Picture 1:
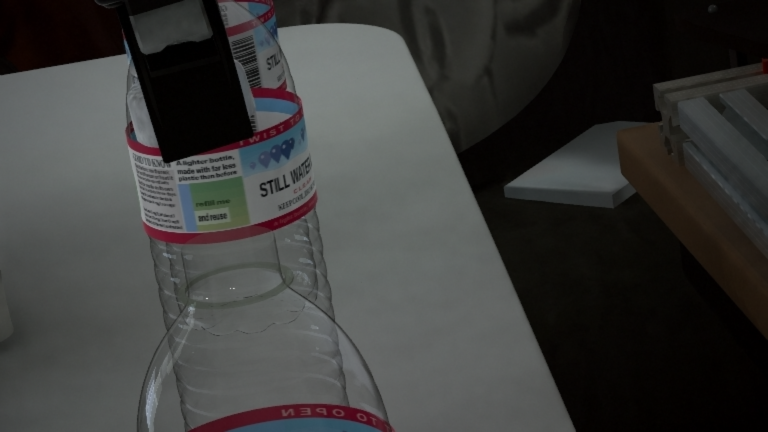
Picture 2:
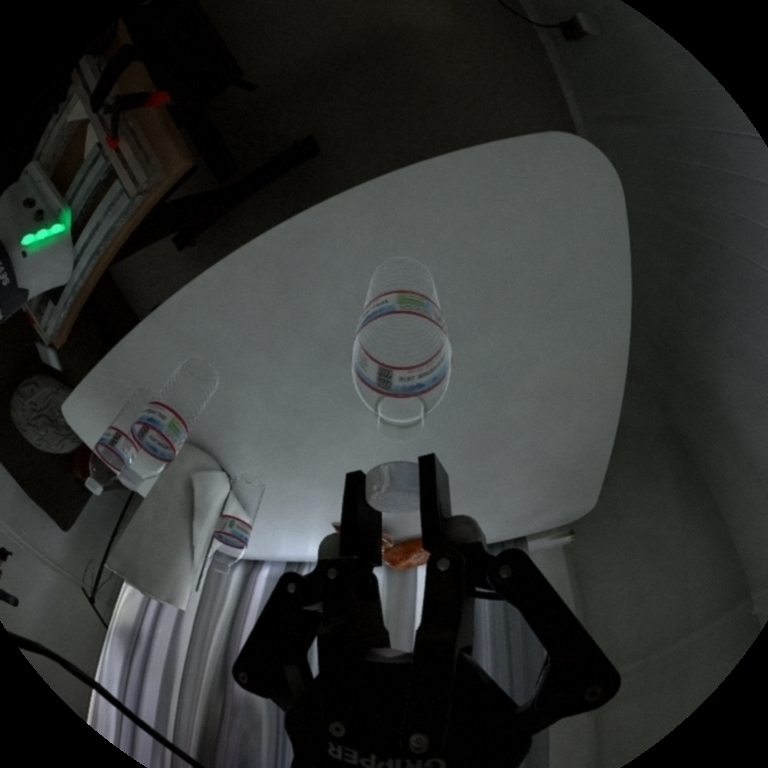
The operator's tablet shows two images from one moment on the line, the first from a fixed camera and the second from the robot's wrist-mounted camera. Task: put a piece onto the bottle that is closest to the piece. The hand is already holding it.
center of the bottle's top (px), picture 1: (227, 242)
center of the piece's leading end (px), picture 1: (196, 124)
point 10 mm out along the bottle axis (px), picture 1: (220, 203)
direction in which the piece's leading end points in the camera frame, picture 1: [0.24, 0.91, 0.34]
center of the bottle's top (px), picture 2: (400, 425)
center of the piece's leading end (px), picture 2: (399, 477)
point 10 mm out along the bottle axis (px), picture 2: (400, 440)
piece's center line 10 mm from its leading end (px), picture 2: (399, 498)
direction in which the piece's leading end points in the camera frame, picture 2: [0.01, -0.69, 0.72]
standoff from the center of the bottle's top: 30 mm
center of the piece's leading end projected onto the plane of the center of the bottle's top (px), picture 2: (400, 428)
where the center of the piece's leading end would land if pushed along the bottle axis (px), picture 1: (218, 243)
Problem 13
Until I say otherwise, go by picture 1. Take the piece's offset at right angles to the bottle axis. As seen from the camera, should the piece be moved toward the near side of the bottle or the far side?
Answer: near
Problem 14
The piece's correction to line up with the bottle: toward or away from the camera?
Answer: Toward
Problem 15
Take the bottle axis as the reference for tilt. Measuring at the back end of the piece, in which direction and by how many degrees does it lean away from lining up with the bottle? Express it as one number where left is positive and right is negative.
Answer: +6°
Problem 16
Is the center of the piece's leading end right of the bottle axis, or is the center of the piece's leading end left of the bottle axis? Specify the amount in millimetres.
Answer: 2 mm left
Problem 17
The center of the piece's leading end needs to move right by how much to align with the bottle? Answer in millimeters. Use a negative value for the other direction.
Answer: 2
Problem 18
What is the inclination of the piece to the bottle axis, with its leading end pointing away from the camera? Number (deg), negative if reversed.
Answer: 0
